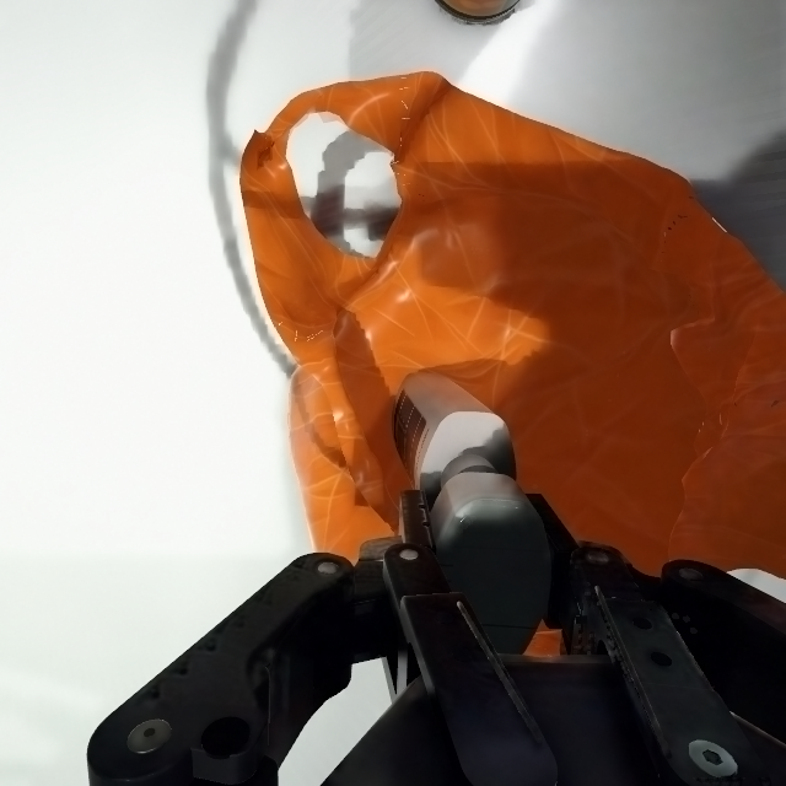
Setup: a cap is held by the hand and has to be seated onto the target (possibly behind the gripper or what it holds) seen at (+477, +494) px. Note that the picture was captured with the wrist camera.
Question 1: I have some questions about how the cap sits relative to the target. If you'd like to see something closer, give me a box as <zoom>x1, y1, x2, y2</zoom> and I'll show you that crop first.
<zoom>360, 430, 580, 650</zoom>
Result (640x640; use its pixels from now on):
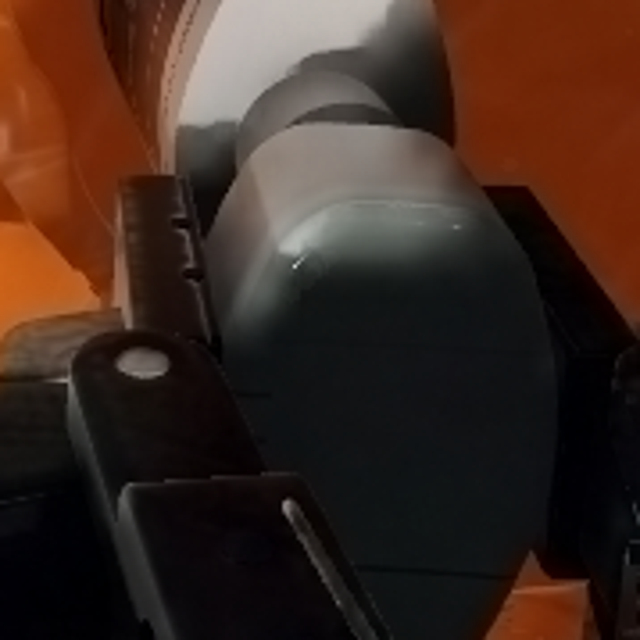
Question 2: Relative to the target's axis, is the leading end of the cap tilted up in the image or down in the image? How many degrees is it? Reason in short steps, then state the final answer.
Leading end at (338, 344)
20 mm back along its center line: (380, 455)
If it were straight, that would be at (398, 449)
The difference has a component of 6.2 px down in the image
At about 10.9 px/mm, that's 6.2 / 10.9 = 0.6 mm
Its tail end leans asin(0.6 / 20) = 2° that way, so its leading end points up in the image
Answer: Up, 2°
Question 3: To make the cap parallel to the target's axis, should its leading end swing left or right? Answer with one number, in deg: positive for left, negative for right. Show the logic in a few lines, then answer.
Leading end at (338, 344)
20 mm back along its center line: (380, 455)
If it were straight, that would be at (398, 449)
The difference has a component of 17.2 px left
At about 11.5 px/mm, that's 17.2 / 11.5 = 1.5 mm
Its tail end leans asin(1.5 / 20) = 4° that way, so its leading end points right
Answer: 4
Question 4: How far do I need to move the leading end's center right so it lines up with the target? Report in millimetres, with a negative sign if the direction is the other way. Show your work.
Leading end at (338, 344), target at (343, 187)
Gap along the axis ≈ 9.3 mm
Pushed straight on, it lands at (316, 303)
Its miss has a component of 24.2 px left
Scale that way ≈ 9.57 px/mm
Offset = 24.2 / 9.57 = 2.5 mm
Answer: 2.5
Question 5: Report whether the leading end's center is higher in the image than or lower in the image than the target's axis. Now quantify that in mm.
Lower, 12.5 mm
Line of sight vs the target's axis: 25°
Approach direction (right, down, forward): [-0.10, -0.17, 0.98]
